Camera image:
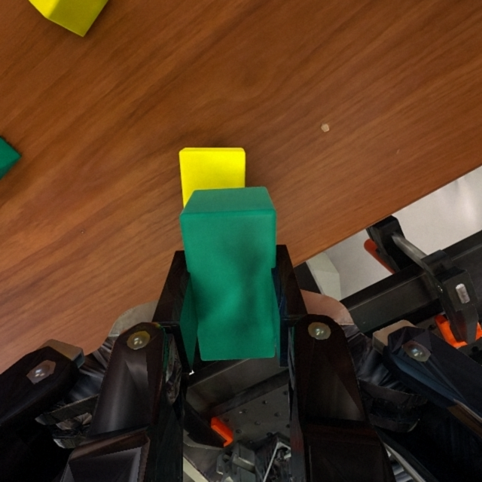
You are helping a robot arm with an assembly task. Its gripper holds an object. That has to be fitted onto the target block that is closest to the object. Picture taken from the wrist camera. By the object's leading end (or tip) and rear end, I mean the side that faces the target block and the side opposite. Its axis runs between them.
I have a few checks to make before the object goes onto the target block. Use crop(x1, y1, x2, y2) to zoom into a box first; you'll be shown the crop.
crop(90, 60, 380, 350)
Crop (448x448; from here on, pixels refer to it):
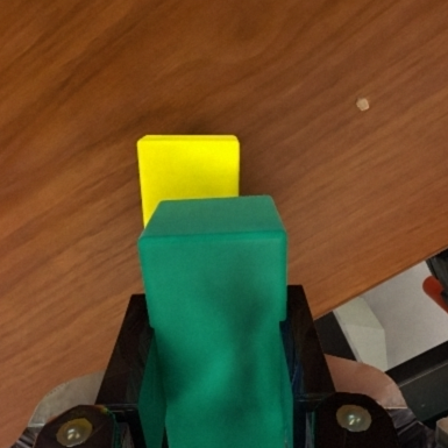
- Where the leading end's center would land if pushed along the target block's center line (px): x=222, y=273
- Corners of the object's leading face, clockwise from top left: x=158, y=199, x=272, y=193, x=273, y=383, x=181, y=387
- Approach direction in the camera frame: [-0.02, -0.43, 0.90]
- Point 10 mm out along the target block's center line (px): x=190, y=297
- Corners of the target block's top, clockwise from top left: x=134, y=139, x=240, y=140, x=236, y=391, x=157, y=392

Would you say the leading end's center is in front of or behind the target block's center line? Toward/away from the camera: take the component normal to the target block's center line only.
In front

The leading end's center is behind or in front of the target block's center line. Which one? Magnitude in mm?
In front, 4.4 mm
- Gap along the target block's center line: 19.0 mm

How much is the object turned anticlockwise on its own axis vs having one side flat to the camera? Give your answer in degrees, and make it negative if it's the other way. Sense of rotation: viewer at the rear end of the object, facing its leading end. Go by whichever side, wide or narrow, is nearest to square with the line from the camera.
3.8

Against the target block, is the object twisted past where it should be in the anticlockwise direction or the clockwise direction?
anticlockwise
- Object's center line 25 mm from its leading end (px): x=221, y=353
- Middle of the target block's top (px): x=193, y=283
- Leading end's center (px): x=222, y=301
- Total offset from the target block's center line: 10.2 mm
